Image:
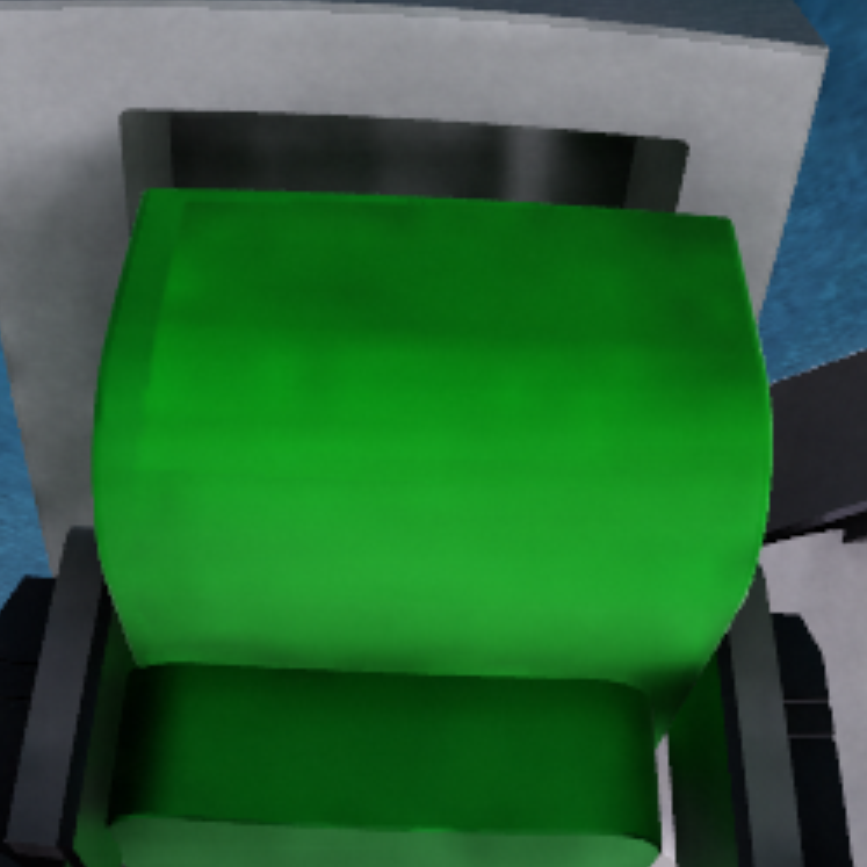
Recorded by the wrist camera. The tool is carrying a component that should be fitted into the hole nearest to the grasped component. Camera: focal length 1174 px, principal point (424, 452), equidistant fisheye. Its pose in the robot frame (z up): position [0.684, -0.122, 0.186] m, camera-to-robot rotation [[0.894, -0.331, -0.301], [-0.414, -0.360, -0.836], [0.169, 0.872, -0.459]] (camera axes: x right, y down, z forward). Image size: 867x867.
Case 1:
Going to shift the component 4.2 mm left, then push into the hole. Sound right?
No. Swing the component's tail end 12 degrees to the near side, pivoting on its leading end. Then make that move, and guide it straight in.

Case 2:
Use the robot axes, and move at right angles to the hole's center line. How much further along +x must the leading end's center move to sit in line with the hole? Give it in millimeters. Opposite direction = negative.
-4.0

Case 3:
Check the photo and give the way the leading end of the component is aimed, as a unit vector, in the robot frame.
[0.11, -0.21, -0.97]

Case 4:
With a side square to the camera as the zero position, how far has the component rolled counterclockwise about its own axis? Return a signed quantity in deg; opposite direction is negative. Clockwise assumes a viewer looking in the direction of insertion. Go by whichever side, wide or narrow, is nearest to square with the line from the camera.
-2

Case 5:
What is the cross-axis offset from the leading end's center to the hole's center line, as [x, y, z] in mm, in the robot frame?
[-4.0, 1.5, -0.6]
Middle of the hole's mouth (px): (391, 356)
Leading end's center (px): (425, 390)
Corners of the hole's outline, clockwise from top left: (118, 108), (691, 140), (599, 547), (161, 526)
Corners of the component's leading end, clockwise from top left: (141, 184), (735, 214), (624, 538), (200, 520)
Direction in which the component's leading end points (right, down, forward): [0.02, -0.81, 0.59]
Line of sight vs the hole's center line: 37 degrees
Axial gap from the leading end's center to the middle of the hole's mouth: 7.4 mm
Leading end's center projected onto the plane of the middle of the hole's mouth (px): (425, 353)
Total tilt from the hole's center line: 12 degrees
